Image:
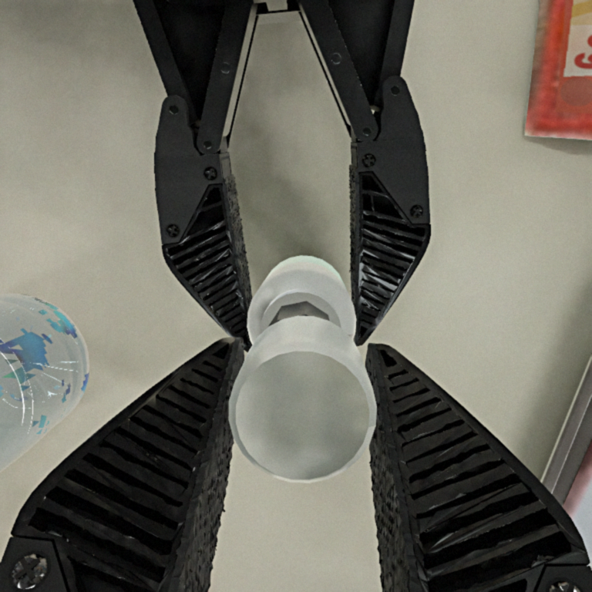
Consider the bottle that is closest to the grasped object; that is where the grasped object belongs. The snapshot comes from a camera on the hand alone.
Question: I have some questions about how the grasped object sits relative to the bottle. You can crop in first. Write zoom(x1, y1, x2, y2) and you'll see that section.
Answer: zoom(220, 300, 420, 500)
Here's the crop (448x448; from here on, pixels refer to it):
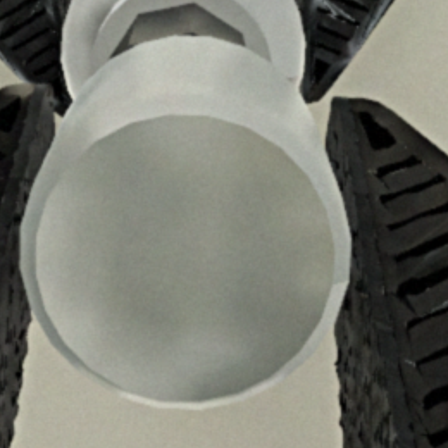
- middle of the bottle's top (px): [176, 114]
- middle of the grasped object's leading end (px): [188, 166]
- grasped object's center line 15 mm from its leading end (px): [186, 214]
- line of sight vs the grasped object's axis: 16°
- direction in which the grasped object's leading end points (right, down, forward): [0.03, -0.14, 0.99]

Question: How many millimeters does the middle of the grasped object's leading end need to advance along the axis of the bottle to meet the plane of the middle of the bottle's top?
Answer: Unclear from nearly end-on: roughly 18 to 35 mm. A look from the side would settle it.
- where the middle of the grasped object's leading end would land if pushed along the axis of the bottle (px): [191, 93]

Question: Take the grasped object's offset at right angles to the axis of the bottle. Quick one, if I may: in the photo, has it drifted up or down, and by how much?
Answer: Up, 2.8 mm
